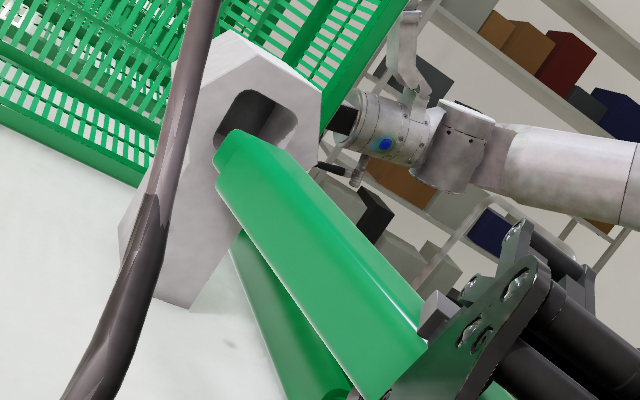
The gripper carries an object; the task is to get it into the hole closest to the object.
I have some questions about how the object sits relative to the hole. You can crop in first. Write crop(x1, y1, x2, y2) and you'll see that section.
crop(90, 0, 370, 280)
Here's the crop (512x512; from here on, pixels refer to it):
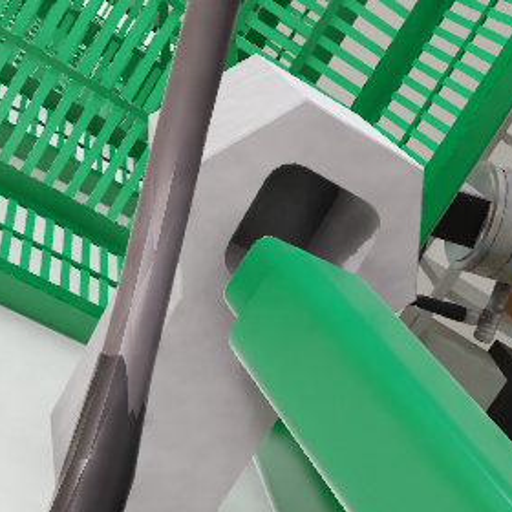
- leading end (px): (269, 277)
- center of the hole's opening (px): (303, 241)
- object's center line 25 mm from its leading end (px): (325, 347)
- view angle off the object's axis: 39°
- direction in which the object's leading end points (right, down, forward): [-0.49, -0.55, 0.68]
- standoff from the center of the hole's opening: 5.8 mm
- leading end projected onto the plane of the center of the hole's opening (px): (264, 268)
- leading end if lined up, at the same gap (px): (310, 250)
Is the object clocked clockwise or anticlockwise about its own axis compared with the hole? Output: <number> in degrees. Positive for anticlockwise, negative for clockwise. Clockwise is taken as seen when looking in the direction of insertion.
-1
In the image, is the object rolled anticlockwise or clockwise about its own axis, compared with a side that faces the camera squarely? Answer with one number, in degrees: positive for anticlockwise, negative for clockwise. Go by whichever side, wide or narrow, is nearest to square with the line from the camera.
22
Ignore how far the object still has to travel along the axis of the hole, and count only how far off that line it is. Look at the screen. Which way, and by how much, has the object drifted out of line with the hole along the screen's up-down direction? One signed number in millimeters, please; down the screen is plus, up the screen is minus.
+4.9 mm
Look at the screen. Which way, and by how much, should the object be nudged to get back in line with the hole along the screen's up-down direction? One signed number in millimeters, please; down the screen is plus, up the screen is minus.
-4.9 mm
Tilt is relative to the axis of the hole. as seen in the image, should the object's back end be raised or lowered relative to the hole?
it should be raised.
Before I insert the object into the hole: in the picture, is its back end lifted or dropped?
Dropped
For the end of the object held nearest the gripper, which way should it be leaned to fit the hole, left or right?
left
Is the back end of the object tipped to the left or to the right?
right
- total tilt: 18°
